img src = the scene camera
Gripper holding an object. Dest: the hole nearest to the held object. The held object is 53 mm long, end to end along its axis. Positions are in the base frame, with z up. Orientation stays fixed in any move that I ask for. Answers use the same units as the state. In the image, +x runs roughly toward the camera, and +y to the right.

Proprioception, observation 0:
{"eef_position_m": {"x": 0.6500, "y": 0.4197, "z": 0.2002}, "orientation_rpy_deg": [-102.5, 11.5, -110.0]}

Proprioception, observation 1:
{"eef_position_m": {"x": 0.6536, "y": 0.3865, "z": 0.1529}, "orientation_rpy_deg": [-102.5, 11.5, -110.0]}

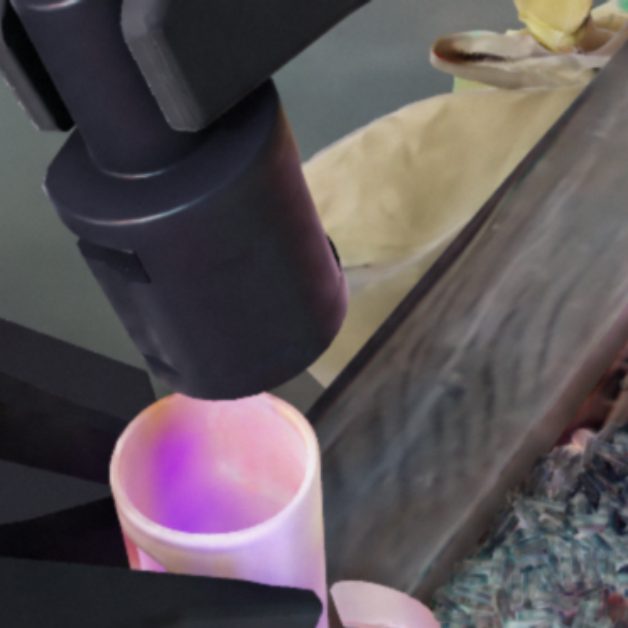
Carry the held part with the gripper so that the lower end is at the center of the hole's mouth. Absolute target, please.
{"x": 0.6482, "y": 0.3794, "z": 0.1203}

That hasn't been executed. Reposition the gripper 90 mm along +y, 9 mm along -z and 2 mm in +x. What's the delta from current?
{"x": 0.0020, "y": 0.0900, "z": -0.0090}

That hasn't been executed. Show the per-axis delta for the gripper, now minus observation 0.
{"x": 0.0036, "y": -0.0332, "z": -0.0473}
